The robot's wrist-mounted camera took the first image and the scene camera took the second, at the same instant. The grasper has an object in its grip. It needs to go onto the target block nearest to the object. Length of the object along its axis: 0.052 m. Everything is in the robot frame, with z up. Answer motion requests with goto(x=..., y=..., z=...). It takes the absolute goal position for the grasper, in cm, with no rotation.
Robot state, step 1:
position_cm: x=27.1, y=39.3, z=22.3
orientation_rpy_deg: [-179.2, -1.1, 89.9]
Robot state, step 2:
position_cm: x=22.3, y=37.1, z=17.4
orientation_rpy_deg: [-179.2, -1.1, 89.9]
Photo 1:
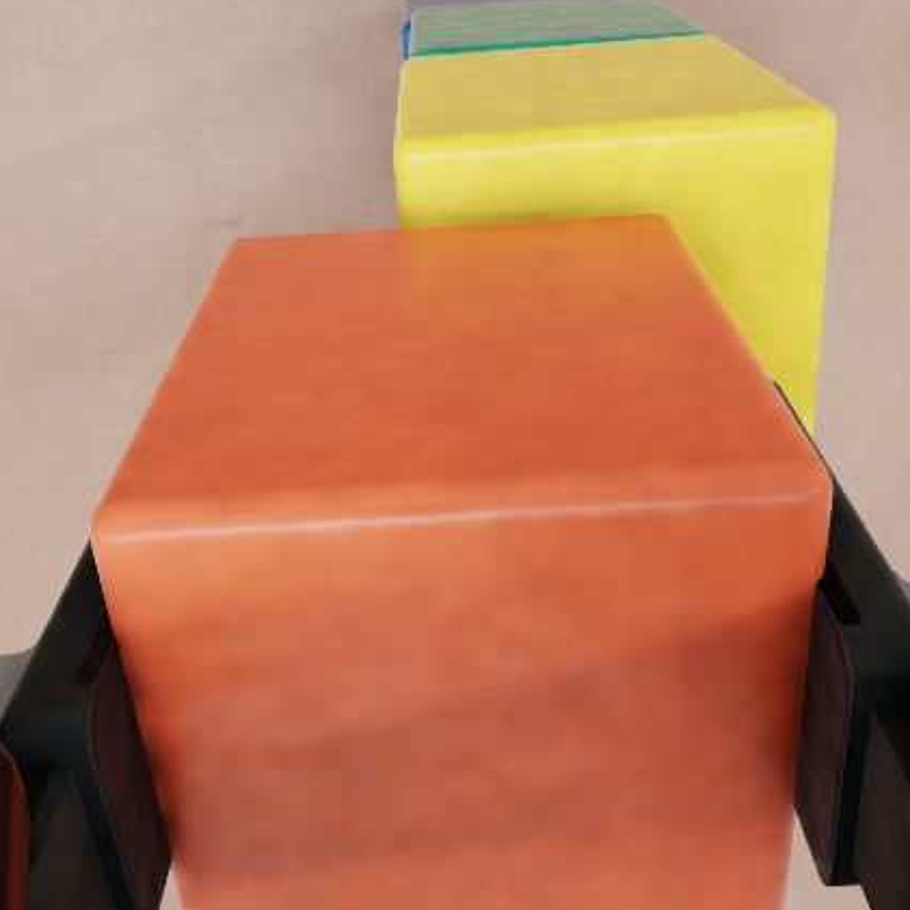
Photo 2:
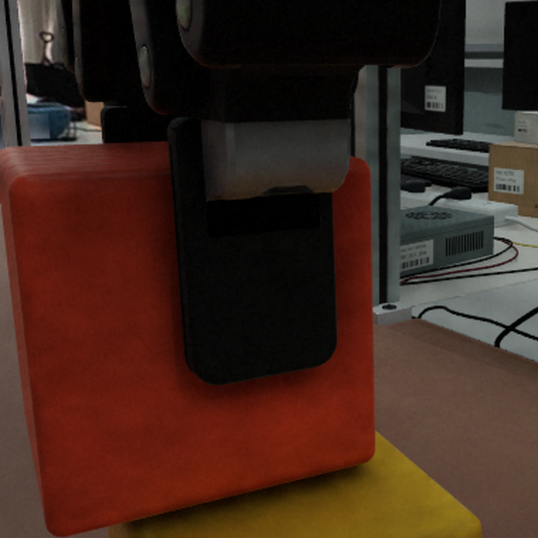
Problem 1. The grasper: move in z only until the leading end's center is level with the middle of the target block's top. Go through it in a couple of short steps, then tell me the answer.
Now at x=22.3, y=37.1, z=17.4
Move by x=0.0, y=0.0, z=-0.2
x: 22.3 + 0.0 = 22.3
y: 37.1 + 0.0 = 37.1
z: 17.4 - 0.2 = 17.2
Answer: goto(x=22.3, y=37.1, z=17.2)
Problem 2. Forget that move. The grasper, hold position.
goto(x=22.3, y=37.1, z=17.4)
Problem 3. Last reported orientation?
[-179.2, -1.1, 89.9]
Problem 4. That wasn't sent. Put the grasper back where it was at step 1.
goto(x=27.1, y=39.3, z=22.3)
